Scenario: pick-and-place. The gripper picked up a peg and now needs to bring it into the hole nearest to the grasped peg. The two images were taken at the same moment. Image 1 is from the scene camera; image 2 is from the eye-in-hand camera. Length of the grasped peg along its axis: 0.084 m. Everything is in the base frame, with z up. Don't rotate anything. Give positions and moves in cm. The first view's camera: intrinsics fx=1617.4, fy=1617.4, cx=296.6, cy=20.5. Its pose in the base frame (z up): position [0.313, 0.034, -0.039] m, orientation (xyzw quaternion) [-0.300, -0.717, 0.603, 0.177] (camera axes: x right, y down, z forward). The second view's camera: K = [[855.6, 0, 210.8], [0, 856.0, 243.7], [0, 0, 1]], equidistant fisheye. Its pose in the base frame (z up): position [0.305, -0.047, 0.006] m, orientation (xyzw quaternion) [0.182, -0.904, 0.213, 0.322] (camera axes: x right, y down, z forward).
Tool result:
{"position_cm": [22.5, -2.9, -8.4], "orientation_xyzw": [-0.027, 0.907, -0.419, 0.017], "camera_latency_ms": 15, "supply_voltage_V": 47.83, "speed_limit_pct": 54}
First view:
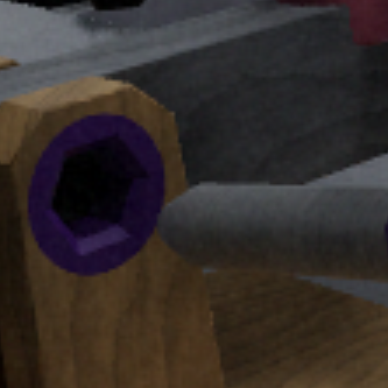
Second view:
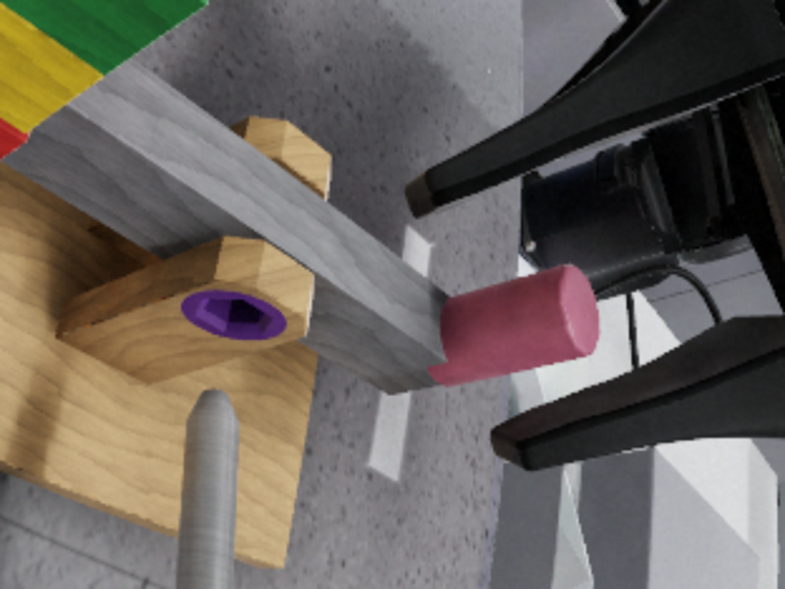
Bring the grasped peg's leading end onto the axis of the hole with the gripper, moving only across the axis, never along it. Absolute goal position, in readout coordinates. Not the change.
[22.5, -2.9, -8.3]
